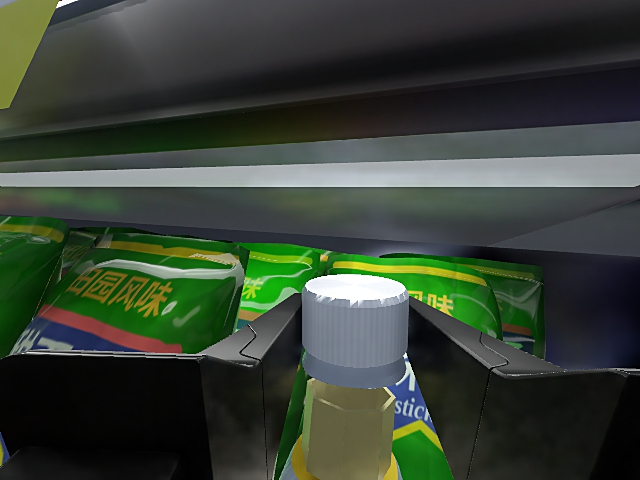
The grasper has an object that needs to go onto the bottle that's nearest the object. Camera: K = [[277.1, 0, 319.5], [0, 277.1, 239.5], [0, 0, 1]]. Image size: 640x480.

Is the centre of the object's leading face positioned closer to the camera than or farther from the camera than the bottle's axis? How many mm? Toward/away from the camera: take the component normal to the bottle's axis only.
0 mm
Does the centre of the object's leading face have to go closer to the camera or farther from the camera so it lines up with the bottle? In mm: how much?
0 mm
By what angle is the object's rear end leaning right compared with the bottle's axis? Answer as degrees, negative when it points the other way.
-4
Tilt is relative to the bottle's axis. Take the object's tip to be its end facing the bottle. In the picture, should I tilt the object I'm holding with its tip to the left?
Yes
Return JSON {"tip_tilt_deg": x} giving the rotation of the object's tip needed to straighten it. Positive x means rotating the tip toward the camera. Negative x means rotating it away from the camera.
{"tip_tilt_deg": 9}
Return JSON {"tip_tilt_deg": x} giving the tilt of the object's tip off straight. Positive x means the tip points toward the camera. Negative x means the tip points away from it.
{"tip_tilt_deg": -9}
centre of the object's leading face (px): (353, 356)
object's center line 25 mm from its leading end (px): (354, 288)
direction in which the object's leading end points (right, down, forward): [0.00, 1.00, 0.09]
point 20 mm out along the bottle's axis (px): (354, 331)
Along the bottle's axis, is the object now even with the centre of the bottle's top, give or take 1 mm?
no
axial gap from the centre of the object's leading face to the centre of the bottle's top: 11 mm
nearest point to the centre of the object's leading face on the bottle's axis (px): (352, 357)
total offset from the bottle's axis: 0 mm
